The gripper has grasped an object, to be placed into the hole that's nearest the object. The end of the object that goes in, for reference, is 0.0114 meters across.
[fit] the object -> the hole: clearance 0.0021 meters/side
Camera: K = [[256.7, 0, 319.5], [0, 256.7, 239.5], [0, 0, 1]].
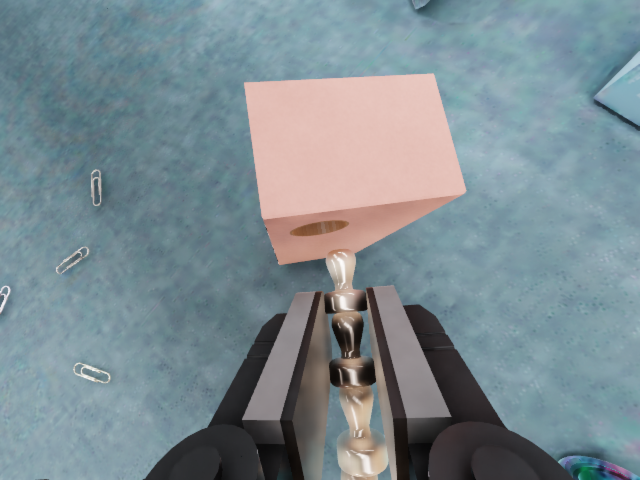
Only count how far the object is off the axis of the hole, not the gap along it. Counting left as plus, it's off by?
-4.5 mm
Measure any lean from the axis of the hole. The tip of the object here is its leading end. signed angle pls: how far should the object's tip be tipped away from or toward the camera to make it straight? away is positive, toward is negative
-6°
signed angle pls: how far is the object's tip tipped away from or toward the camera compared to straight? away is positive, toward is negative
+6°
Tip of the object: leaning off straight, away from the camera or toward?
Away
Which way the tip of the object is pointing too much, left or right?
It points too much to the right.
